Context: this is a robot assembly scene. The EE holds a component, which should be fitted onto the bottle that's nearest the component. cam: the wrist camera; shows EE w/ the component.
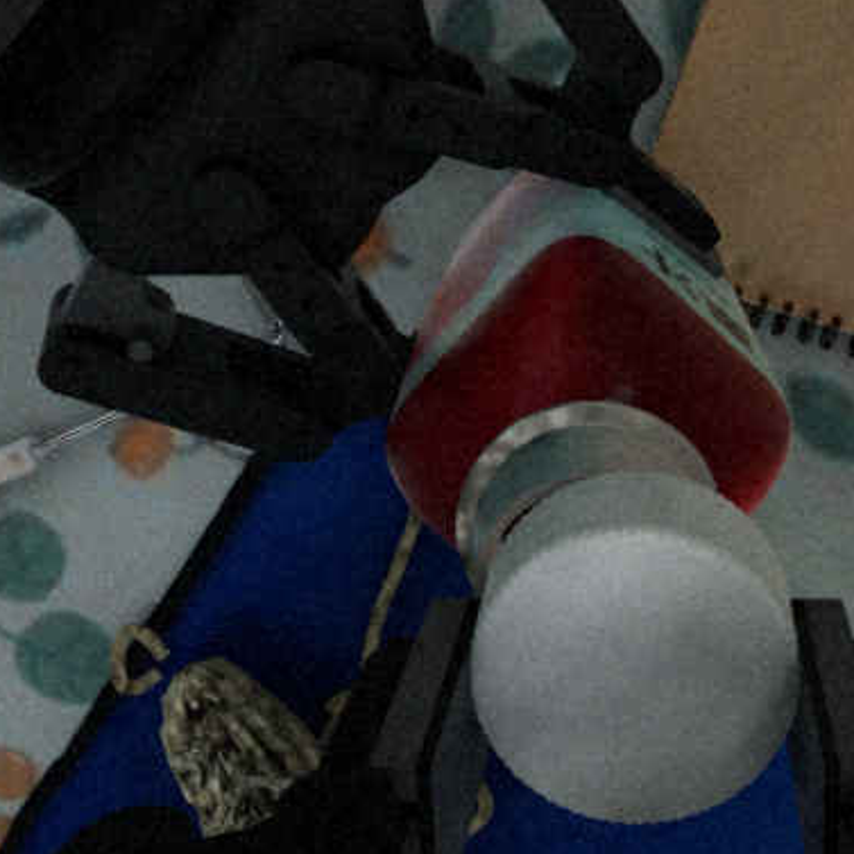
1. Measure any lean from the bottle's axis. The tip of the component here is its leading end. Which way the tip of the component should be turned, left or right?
It should be turned to the left.
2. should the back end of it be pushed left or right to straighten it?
right
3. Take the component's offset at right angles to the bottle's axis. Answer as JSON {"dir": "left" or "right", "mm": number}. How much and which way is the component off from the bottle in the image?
{"dir": "right", "mm": 6.1}
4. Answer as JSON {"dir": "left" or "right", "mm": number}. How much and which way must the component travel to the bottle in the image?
{"dir": "left", "mm": 6.1}
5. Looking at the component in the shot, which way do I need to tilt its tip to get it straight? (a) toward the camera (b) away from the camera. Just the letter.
a
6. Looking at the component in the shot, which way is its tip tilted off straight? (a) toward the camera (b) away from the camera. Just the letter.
b
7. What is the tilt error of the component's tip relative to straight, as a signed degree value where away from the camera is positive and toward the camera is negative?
+2°
